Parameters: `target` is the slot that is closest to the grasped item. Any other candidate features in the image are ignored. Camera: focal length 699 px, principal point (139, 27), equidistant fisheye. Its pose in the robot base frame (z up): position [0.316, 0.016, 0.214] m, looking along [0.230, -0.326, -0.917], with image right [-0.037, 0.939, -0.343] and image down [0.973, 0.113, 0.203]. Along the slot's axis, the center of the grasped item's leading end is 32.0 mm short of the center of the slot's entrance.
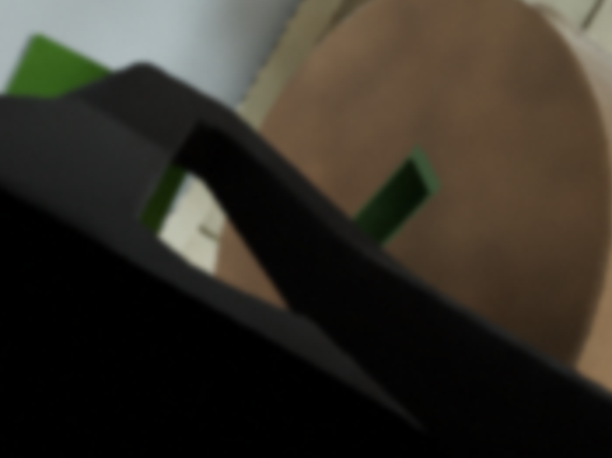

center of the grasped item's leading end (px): (164, 207)
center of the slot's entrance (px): (358, 239)
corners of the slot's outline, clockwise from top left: (410, 156), (430, 193), (308, 314), (297, 277)
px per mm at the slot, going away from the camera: 4.3
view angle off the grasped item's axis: 64°
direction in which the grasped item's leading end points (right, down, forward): [0.84, 0.45, 0.30]
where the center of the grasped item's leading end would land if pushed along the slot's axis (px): (352, 256)

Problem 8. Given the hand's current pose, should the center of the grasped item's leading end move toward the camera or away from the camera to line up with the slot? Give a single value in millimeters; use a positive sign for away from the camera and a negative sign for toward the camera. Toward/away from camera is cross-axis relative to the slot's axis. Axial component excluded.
0

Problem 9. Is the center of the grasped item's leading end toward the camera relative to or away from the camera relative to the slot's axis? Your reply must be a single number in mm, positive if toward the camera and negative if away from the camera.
0

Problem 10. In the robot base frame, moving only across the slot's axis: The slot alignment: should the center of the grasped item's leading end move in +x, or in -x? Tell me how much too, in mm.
-x, 2 mm

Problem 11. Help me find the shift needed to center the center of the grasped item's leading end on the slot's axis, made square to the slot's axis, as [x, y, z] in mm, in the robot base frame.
[-2.4, 0.5, -1.0]

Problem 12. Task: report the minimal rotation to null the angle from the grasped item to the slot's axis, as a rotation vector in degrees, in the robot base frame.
[-1, 4, 5]

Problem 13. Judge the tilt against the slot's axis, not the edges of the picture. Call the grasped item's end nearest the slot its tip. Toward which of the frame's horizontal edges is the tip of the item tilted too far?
Toward the bottom edge

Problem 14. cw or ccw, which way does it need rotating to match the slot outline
cw
